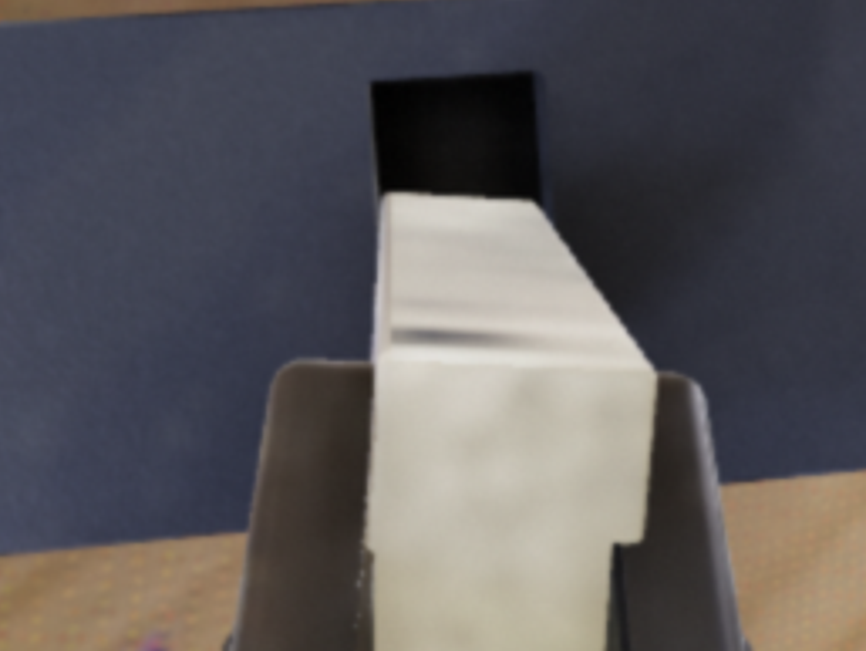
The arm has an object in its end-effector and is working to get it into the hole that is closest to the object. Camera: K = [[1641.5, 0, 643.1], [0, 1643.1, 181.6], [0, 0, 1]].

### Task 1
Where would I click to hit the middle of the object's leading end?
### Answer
(451, 321)
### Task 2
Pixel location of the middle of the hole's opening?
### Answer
(465, 213)
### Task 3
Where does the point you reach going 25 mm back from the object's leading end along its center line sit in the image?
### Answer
(463, 382)
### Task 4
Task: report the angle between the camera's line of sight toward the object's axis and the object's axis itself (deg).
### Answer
12
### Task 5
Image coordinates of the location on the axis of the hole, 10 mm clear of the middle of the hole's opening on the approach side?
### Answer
(469, 225)
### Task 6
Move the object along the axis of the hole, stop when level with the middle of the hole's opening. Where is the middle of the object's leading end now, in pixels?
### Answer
(450, 313)
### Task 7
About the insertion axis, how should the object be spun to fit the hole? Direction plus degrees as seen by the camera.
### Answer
CCW 8°
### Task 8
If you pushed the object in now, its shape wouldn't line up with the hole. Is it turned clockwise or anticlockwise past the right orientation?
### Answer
It's turned clockwise past it.
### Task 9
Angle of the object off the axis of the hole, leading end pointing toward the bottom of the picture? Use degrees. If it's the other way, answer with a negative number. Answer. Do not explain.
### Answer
-1
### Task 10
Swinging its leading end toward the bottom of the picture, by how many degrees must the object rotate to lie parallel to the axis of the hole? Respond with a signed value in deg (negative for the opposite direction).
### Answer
1
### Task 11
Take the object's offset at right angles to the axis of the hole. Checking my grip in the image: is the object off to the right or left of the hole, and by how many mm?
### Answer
Left, 2 mm
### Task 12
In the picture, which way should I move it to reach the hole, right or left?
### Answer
right
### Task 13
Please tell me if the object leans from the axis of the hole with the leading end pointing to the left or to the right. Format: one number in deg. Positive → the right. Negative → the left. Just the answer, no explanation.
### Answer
-1
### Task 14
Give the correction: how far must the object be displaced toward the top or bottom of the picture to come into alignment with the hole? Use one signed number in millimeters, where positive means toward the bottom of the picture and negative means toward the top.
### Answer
-10 mm
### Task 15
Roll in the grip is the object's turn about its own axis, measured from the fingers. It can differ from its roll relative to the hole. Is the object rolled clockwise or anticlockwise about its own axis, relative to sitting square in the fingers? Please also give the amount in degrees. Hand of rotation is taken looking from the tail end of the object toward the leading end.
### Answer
1° clockwise
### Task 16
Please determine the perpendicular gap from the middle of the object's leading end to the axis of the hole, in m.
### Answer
0.010
